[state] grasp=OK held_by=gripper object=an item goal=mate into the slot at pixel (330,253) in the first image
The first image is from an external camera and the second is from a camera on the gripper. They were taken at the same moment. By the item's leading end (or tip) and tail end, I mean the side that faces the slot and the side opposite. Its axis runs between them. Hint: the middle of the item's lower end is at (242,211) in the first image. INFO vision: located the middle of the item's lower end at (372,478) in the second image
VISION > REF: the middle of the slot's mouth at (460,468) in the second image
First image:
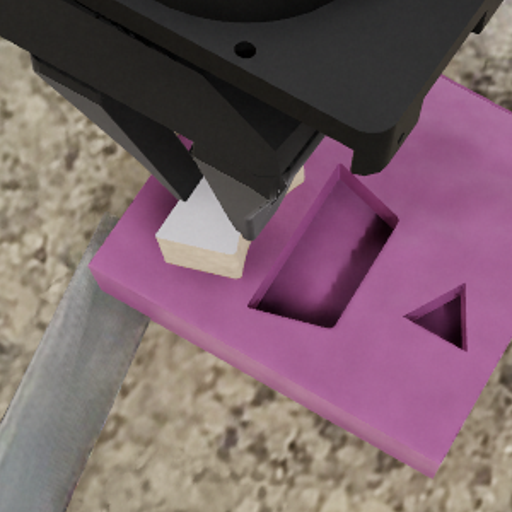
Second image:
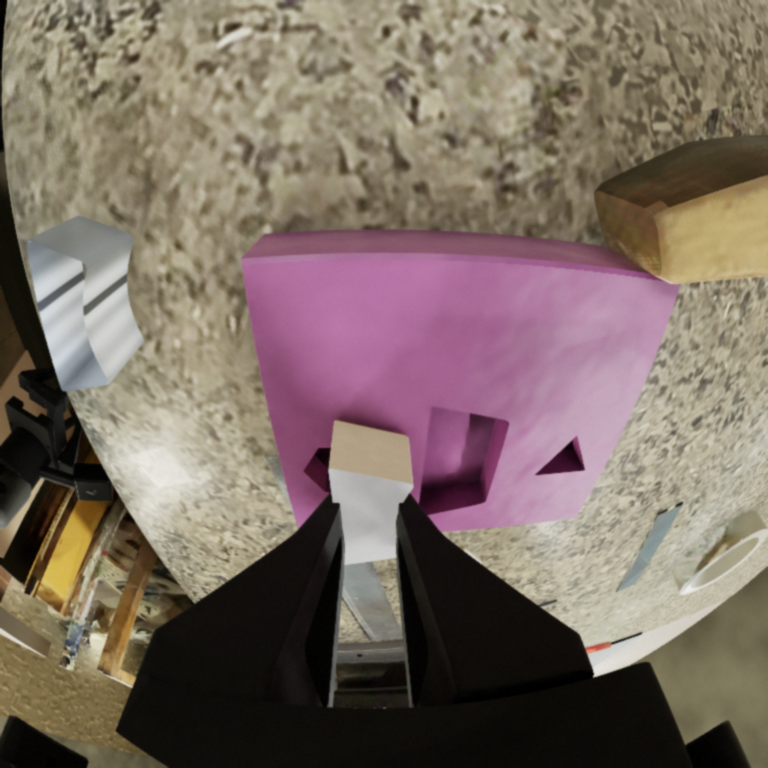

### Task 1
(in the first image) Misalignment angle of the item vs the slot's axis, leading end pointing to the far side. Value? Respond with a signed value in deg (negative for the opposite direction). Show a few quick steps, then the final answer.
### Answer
Leading end at (242,211)
10 mm back along its center line: (239,196)
If it were straight, that would be at (239,196)
The difference has a component of 0.5 px to the far side
At about 3.33 px/mm, that's 0.5 / 3.33 = 0.2 mm
Its tail end leans asin(0.2 / 10) = 1° that way, so its leading end points to the near side
Answer: -1
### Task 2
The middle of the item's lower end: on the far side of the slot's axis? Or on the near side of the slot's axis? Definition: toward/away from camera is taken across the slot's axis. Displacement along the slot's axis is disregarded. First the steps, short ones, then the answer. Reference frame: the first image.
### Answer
The first image: leading end at (242,211), slot at (330,253)
The second image: leading end at (372,478), slot at (460,468)
Let g be the gap along the axis, d the offset away from the first image's camera, and s the offset to the right in the first image
s ≈ -24.0 mm
In the first image it looks 11.3 mm out along the axis: 0.37 g + 0.92 d + 0.09 s = 11.3
In the second image it looks -3.2 mm out along the axis: 0.77 g - 0.61 d - 0.2 s = -3.2
Solving: g = 0.9 mm, d = 14.3 mm
Answer: Far side
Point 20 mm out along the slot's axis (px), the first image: (330,225)
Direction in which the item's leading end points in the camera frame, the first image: [-0.06, 0.27, 0.96]
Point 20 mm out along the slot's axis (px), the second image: (472,520)
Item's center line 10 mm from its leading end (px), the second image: (372,503)
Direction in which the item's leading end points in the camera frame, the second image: [-0.02, -0.58, 0.82]
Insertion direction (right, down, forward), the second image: [-0.03, -0.59, 0.81]
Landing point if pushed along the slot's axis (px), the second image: (372,475)
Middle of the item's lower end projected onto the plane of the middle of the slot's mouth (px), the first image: (242,212)
